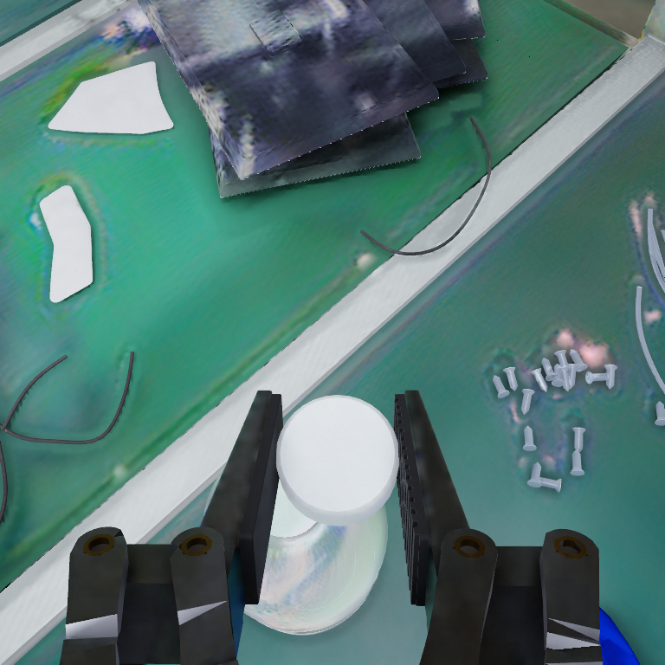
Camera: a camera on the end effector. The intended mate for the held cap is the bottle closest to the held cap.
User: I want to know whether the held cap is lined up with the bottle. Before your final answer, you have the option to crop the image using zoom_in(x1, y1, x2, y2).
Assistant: zoom_in(210, 260, 570, 620)
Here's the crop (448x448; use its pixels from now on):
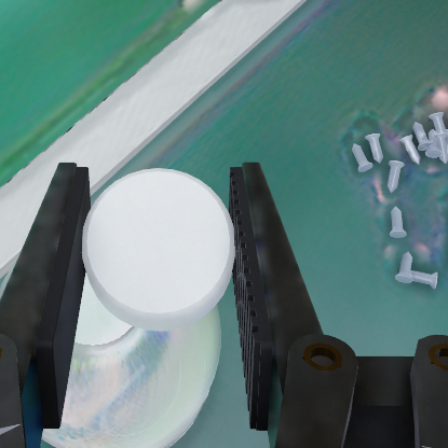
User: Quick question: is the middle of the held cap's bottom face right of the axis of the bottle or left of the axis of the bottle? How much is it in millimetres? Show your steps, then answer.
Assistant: Leading end at [159, 255], bottle at [94, 293]
Gap along the axis ≈ 46.5 mm
Pushed straight on, it lands at [164, 295]
Its miss has a component of 70.2 px right
Scale that way ≈ 3.34 px/mm
Offset = 70.2 / 3.34 = 21.0 mm
So: 21.0 mm right
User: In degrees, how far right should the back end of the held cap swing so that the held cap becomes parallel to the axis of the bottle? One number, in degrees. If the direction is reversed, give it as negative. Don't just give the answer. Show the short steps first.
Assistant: Leading end at [159, 255]
10 mm back along its center line: [158, 246]
If it were straight, that would be at [157, 244]
The difference has a component of 0.8 px right
At about 4.3 px/mm, that's 0.8 / 4.3 = 0.2 mm
Its back end leans asin(0.2 / 10) = 1° that way, so its leading end points left
So: -1
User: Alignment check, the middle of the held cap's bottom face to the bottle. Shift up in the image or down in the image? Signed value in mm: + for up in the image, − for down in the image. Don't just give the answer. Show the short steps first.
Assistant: Leading end at [159, 255], bottle at [94, 293]
Gap along the axis ≈ 46.5 mm
Pushed straight on, it lands at [164, 295]
Its miss has a component of 3.2 px down in the image
Scale that way ≈ 3.38 px/mm
Offset = 3.2 / 3.38 = 0.9 mm
So: 0.9
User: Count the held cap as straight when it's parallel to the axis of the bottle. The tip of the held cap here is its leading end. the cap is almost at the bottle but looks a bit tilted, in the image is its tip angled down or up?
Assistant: its tip is angled up.
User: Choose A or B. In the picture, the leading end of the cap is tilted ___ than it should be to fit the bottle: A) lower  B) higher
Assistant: B
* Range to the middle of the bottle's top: 24.0 cm
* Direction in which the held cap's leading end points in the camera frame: [0.02, 0.41, 0.91]
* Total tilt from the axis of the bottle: 3°
